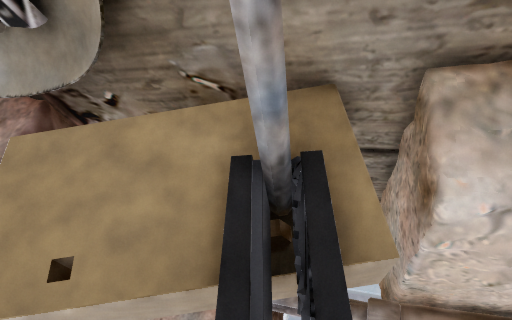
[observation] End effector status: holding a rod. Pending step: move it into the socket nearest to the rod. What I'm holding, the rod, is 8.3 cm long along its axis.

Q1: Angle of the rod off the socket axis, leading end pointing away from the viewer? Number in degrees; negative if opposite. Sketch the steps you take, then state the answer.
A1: If it were straight, the rod would be seen about 26° from end-on
It's seen about 27° from end-on
Its rear end leans 27 - 26 = 1° away from the viewer, so its leading end points toward the viewer
=> -1

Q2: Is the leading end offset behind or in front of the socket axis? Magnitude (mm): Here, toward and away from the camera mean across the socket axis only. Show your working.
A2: Leading end at (281, 206), socket at (275, 235)
Gap along the axis ≈ 4.5 mm
Pushed straight in, it lands at (281, 211)
Its miss has a component of 23.0 px away from the viewer
Scale that way ≈ 2.58 px/mm
Offset = 23.0 / 2.58 = 8.9 mm
=> behind, 8.9 mm

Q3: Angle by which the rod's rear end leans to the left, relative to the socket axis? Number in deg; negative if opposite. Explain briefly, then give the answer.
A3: Leading end at (281, 206)
50 mm back along its center line: (269, 111)
If it were straight, that would be at (272, 113)
The difference has a component of 2.8 px to the left
At about 4.23 px/mm, that's 2.8 / 4.23 = 0.7 mm
Its rear end leans asin(0.7 / 50) = 1° that way, so its leading end points to the right
=> 1

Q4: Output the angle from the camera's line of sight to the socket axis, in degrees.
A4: 21°

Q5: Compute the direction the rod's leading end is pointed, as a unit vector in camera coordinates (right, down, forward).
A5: [0.12, 0.56, 0.82]

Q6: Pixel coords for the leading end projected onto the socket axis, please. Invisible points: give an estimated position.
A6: (274, 230)
